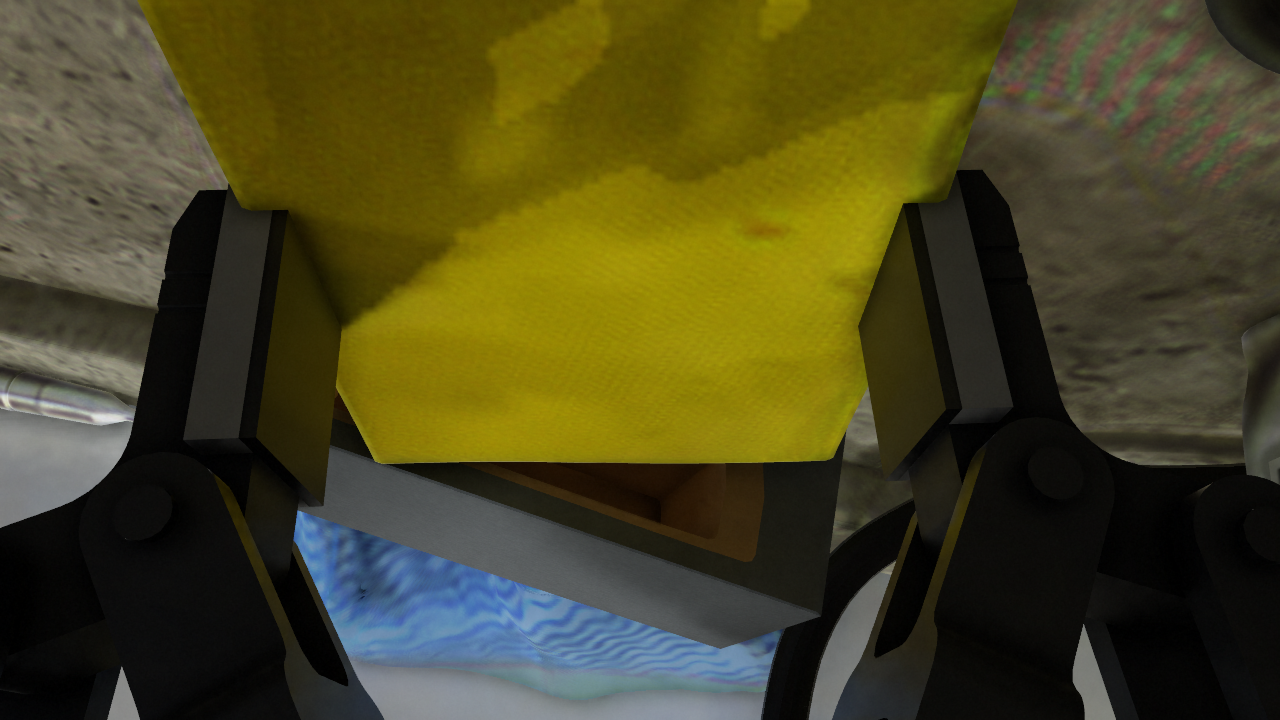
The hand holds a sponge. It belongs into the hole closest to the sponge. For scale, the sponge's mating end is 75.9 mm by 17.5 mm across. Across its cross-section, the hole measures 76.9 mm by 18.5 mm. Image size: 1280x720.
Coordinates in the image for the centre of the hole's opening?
(532, 429)
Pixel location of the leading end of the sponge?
(604, 426)
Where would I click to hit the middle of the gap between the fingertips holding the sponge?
(597, 180)
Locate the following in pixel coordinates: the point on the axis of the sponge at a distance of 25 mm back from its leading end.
(602, 342)
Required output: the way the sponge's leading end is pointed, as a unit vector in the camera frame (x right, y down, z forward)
[-0.02, 0.55, 0.84]
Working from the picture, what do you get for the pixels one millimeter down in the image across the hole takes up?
5.2
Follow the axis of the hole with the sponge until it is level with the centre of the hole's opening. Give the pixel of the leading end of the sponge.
(579, 454)
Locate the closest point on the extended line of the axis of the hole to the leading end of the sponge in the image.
(553, 398)
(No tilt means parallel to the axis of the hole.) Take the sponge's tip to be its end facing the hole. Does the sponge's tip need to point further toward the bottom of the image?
No
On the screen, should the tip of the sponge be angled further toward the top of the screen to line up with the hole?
Yes
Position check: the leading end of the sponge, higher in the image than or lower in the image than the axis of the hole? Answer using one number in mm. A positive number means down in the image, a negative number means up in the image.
3.7
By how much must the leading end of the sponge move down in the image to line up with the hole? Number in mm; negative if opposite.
-3.7
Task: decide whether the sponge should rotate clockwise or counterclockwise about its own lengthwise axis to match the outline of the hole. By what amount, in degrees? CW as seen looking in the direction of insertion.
14.1 deg clockwise
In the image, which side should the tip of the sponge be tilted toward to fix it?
Left
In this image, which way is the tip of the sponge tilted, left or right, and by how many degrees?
Right, 17.7 degrees
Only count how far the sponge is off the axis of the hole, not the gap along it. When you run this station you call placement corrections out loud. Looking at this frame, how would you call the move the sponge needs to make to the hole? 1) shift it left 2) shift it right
1
